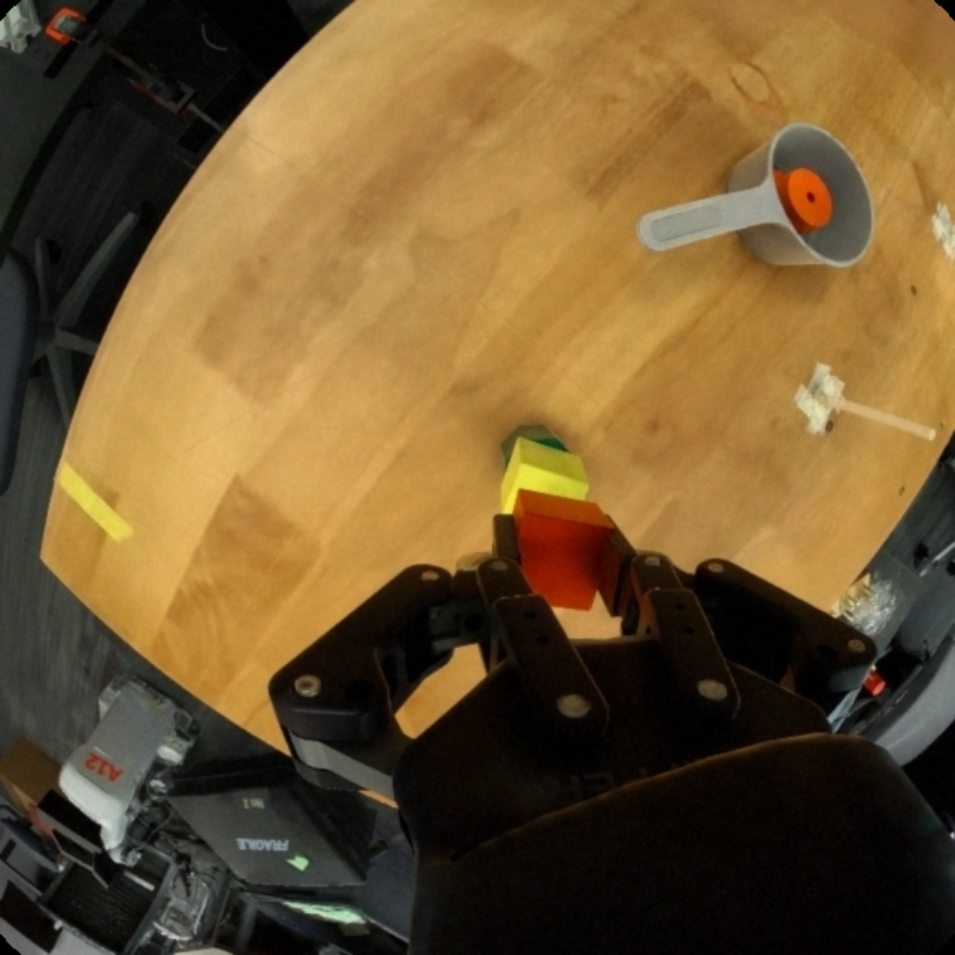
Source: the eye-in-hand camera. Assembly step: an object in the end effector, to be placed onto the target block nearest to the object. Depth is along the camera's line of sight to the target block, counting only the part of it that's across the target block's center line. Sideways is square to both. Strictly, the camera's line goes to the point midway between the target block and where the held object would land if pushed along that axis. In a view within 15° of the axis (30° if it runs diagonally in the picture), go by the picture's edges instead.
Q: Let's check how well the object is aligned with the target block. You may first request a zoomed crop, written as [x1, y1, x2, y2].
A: [440, 430, 630, 620]
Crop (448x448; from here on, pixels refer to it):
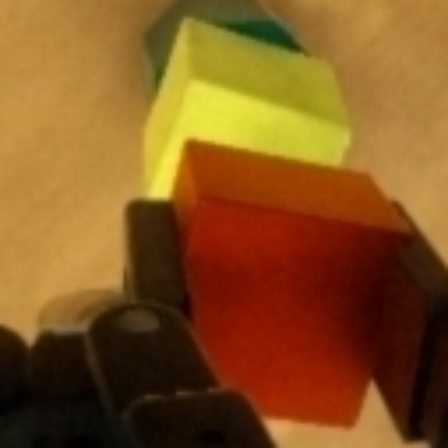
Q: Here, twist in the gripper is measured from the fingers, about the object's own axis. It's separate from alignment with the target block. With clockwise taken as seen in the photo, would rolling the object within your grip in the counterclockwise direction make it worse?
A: No
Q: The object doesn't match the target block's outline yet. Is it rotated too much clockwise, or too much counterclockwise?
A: It's rotated too much counterclockwise.
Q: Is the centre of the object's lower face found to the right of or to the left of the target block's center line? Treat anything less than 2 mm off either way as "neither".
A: left
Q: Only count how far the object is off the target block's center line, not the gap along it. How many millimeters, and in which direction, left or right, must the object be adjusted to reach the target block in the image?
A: 3.9 mm, right
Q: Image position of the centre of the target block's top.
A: x=248, y=170
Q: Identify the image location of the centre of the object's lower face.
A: x=256, y=244
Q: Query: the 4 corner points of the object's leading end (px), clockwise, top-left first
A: x=183, y=134, x=374, y=173, x=320, y=343, x=138, y=312
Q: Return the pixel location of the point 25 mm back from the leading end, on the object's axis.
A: x=284, y=312
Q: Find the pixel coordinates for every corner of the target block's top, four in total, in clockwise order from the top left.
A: x=189, y=76, x=355, y=129, x=303, y=257, x=141, y=211
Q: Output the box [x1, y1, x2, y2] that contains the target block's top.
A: [141, 76, 355, 257]
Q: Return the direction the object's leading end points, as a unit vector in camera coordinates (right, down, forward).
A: [-0.02, -0.28, 0.96]
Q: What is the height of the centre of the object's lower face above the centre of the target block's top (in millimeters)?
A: 31.6 mm
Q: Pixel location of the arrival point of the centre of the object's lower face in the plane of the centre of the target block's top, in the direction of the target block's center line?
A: x=229, y=176
